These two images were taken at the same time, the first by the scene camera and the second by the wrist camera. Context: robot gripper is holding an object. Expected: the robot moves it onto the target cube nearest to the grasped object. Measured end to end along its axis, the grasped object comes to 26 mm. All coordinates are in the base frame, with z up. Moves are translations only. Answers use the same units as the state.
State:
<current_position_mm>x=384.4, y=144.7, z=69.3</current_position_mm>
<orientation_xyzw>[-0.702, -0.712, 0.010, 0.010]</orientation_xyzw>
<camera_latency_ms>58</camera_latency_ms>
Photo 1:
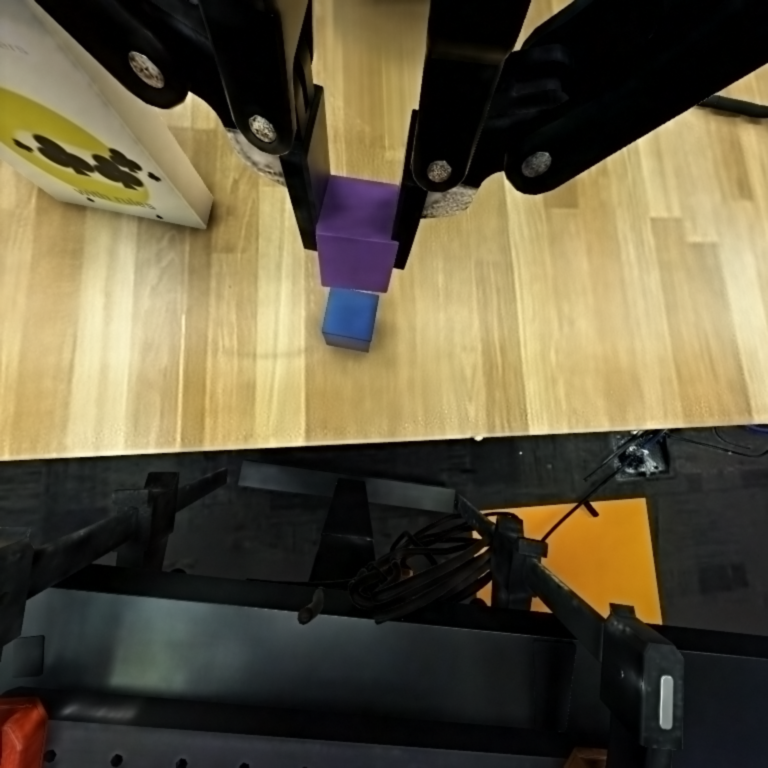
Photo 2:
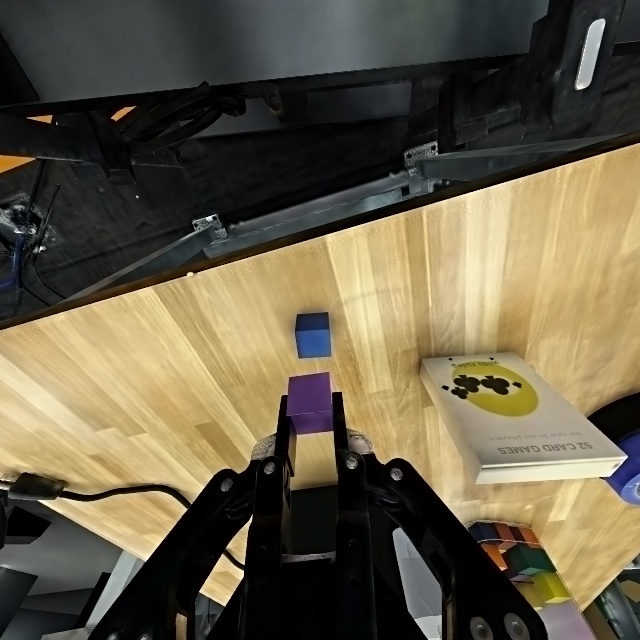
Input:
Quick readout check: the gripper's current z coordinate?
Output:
69.3
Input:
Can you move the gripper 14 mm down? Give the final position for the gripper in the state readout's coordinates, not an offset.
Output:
x=384.4, y=144.7, z=55.3
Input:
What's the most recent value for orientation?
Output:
[-0.702, -0.712, 0.010, 0.010]
